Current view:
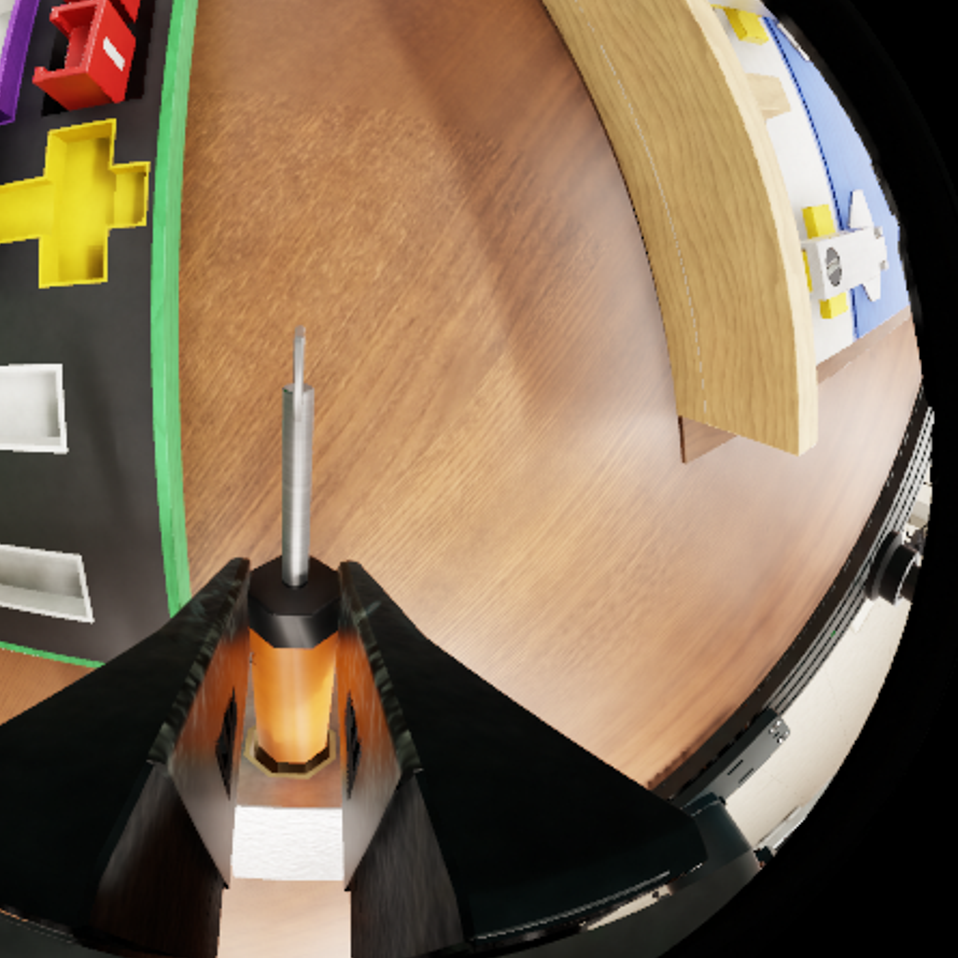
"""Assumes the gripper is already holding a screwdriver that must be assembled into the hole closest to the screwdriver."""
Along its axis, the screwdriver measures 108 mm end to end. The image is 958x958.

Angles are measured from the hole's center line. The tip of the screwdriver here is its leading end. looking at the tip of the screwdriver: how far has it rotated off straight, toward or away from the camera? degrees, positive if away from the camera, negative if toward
+11°
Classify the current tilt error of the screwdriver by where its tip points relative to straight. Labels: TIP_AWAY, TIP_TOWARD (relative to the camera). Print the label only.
TIP_AWAY
